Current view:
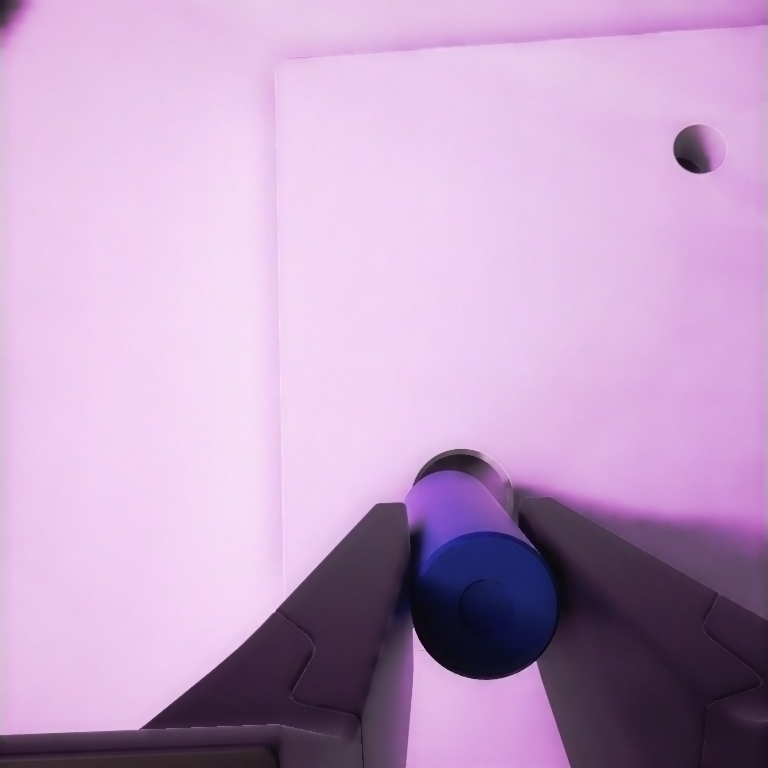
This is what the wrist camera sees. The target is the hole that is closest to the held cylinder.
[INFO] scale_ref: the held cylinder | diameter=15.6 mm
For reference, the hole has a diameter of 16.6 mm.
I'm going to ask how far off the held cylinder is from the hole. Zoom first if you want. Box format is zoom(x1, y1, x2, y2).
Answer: zoom(310, 380, 540, 610)
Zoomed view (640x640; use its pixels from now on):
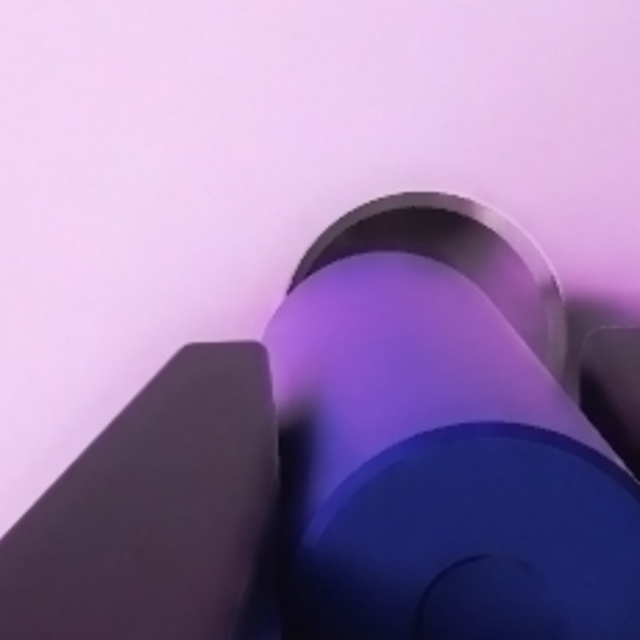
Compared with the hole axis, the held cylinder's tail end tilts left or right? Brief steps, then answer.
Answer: Leading end at x=386, y=383
30 mm back along its center line: x=438, y=507
If it were straight, that would be at x=390, y=394
The difference has a component of 47.0 px right
At about 22.05 px/mm, that's 47.0 / 22.05 = 2.1 mm
Its tail end leans asin(2.1 / 30) = 4° that way, so its leading end points left
Final answer: right
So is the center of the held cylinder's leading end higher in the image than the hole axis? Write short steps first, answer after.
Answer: Leading end at x=386, y=383, hole at x=424, y=333
Gap along the axis ≈ 2.8 mm
Pushed straight in, it lands at x=386, y=382
Its miss has a component of 48.8 px toward the bottom of the picture
Scale that way ≈ 16.92 px/mm
Offset = 48.8 / 16.92 = 2.9 mm
Final answer: no
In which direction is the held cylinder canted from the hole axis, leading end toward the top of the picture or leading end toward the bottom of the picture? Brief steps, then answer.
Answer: Leading end at x=386, y=383
30 mm back along its center line: x=438, y=507
If it were straight, that would be at x=390, y=394
The difference has a component of 113.9 px toward the bottom of the picture
At about 22.34 px/mm, that's 113.9 / 22.34 = 5.1 mm
Its tail end leans asin(5.1 / 30) = 10° that way, so its leading end points toward the top of the picture
Final answer: up
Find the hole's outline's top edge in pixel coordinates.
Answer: x=422, y=191
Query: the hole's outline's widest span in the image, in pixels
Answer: 286
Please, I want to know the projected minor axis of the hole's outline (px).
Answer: 278
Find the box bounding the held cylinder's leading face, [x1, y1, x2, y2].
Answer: [253, 250, 519, 514]
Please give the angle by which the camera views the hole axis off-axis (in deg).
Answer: 1
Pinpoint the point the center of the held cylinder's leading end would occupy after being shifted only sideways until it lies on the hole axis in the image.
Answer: x=425, y=333
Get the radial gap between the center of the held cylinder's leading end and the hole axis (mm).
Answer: 3.7
